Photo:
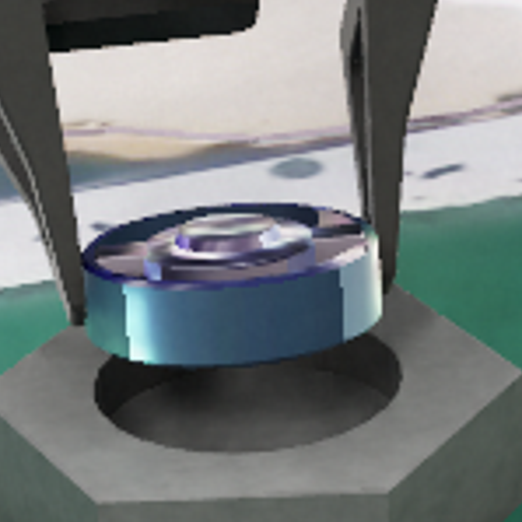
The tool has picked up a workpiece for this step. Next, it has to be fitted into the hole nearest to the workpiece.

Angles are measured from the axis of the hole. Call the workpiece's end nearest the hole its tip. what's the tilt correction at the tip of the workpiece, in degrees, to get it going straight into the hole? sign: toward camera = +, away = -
-9°
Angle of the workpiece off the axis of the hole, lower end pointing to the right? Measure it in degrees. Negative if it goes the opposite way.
+1
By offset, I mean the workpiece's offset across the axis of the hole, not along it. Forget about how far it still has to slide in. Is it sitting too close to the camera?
No
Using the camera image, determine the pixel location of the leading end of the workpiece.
(233, 325)
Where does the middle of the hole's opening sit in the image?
(247, 380)
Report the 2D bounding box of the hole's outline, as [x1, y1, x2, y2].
[93, 312, 401, 453]
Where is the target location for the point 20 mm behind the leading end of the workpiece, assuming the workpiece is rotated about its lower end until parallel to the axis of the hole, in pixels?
(228, 243)
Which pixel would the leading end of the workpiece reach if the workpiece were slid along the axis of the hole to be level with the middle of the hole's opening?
(236, 366)
